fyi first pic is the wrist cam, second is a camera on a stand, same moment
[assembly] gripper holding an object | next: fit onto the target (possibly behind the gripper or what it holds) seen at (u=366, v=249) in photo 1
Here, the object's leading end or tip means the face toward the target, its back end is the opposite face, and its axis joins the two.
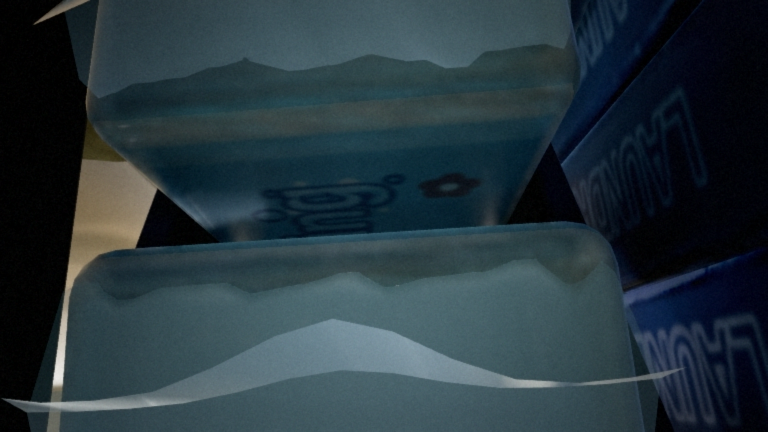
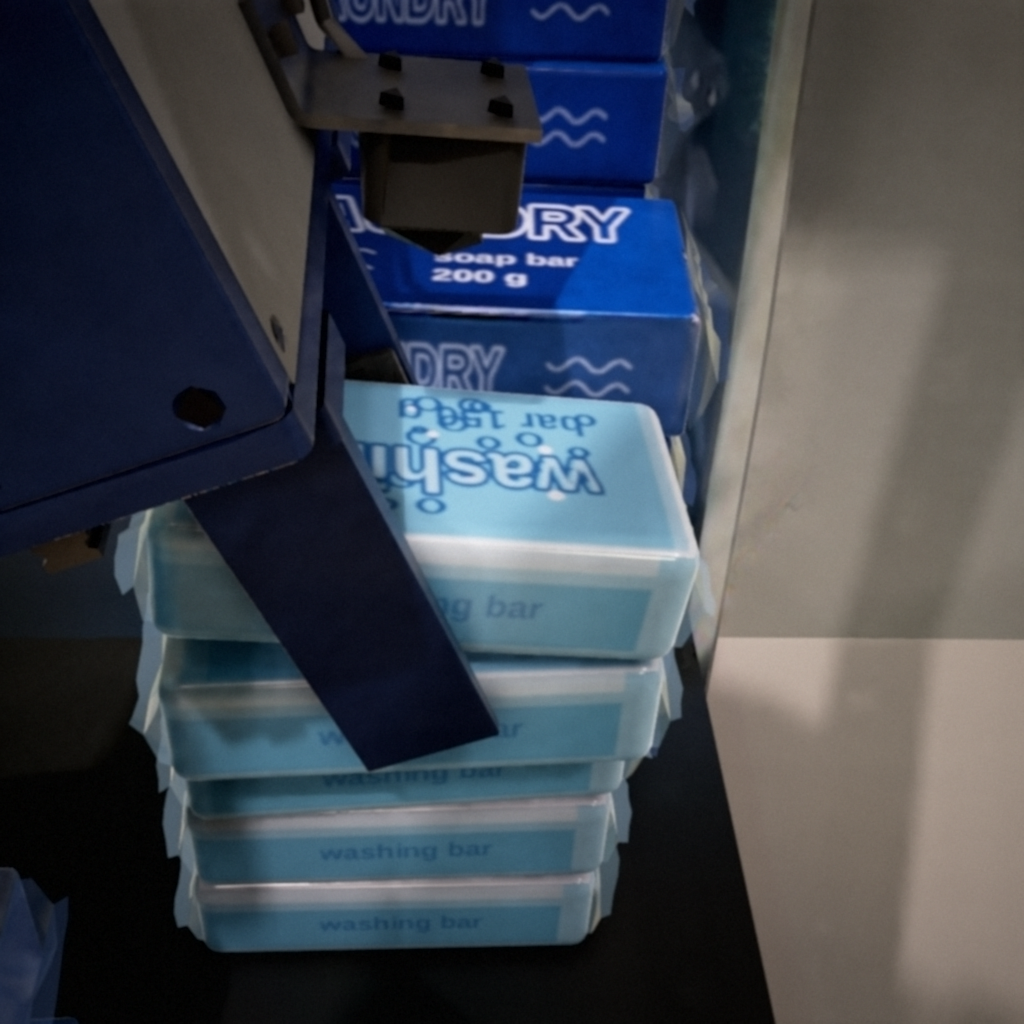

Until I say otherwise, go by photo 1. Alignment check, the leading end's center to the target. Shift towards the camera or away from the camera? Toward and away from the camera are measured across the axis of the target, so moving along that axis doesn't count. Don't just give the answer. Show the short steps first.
Photo 1: leading end at [366, 284], target at [366, 249]
Photo 2: leading end at [415, 567], target at [412, 589]
Let g be the gap along the axis, d the offset away from photo 1's camera, and s the offset to the right in photo 1
s ≈ -0.4 mm
In photo 1 it looks 6.1 mm out along the axis: 0.96 g + 0.28 d = 6.1
In photo 2 it looks 0.7 mm across the axis (right is positive): 1.0 d + 0.03 s = 0.7
Solving: g = 6.1 mm, d = 0.7 mm
Final answer: towards

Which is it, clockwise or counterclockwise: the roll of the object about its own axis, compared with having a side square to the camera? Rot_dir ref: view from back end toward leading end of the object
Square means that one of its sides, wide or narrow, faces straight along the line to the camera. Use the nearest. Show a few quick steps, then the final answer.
Across its leading end, its midline runs from [228, 293] to [505, 275]
Square to the camera, that would run from [226, 292] to [504, 276]
So it's rolled about 3° counterclockwise
Final answer: counterclockwise

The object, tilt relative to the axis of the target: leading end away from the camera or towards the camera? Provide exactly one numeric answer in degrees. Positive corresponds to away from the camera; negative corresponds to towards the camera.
-6

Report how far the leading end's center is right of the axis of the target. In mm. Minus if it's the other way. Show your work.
Leading end at [366, 284], target at [366, 249]
Gap along the axis ≈ 6.1 mm
Pushed straight on, it lands at [364, 251]
Its miss has a component of 2.0 px left
Scale that way ≈ 5.64 px/mm
Offset = 2.0 / 5.64 = 0.4 mm
Final answer: -0.4

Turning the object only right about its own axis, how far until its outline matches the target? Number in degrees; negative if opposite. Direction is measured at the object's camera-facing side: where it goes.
-1
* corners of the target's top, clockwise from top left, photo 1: [84, 137], [581, 96], [473, 292], [287, 306]
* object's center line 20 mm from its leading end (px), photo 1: [373, 405]
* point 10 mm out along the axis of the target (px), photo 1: [370, 306]
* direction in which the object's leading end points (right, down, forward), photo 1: [-0.06, -0.97, 0.23]
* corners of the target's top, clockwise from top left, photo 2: [187, 521], [620, 510], [661, 664], [161, 684]
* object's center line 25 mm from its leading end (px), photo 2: [429, 467]
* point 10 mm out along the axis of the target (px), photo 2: [411, 551]
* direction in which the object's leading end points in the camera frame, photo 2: [-0.15, 0.78, 0.61]
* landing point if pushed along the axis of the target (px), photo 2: [415, 590]

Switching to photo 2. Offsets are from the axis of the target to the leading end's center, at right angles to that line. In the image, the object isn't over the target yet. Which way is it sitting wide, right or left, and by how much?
Right, 0.7 mm

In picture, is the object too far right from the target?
Yes
